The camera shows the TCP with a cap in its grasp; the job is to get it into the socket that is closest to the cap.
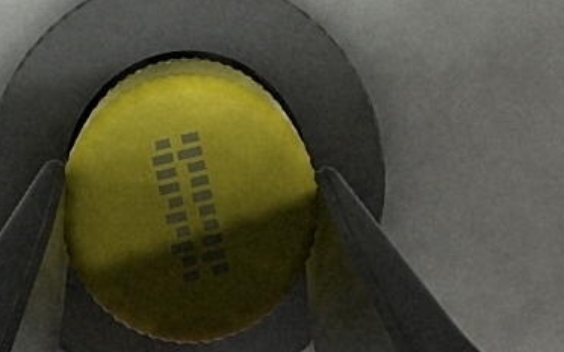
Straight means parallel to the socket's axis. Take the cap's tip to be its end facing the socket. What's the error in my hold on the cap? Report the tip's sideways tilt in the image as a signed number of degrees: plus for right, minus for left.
5°
